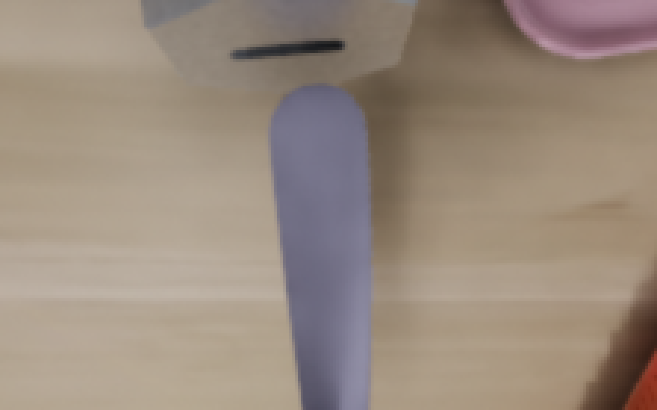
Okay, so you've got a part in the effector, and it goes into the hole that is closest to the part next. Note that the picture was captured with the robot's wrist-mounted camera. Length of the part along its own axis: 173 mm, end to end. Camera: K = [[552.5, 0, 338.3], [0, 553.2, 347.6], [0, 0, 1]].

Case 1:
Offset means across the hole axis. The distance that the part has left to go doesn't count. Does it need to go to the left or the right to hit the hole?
left
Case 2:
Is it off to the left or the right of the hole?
right
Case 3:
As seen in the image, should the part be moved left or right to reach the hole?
Left
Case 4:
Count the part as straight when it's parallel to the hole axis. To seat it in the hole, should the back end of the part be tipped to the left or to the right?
right
